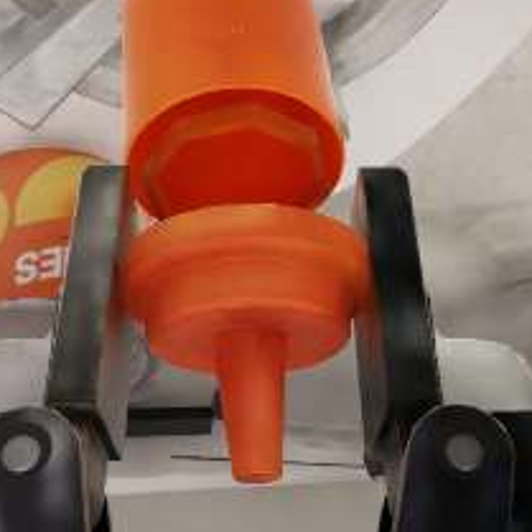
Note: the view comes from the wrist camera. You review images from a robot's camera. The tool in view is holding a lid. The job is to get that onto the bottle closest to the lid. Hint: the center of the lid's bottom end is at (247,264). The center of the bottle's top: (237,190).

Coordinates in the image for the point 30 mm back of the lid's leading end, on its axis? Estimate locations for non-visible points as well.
(249,477)

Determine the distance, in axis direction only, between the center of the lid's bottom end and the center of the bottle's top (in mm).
17 mm

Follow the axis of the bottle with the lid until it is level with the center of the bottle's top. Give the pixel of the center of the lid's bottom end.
(239,175)

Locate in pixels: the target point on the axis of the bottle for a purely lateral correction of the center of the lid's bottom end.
(244,278)

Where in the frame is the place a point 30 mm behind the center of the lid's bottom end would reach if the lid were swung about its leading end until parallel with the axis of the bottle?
(264,463)

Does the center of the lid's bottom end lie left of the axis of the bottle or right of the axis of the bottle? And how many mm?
0 mm

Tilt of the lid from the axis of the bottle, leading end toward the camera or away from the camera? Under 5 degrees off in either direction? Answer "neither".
toward

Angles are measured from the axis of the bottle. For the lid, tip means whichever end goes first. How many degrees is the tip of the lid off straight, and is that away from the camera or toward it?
11°, toward the camera

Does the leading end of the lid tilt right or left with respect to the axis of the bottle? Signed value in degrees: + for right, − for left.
4

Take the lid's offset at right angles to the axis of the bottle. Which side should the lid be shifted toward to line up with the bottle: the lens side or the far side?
the far side

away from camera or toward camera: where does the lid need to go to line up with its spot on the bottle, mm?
away from camera, 3 mm
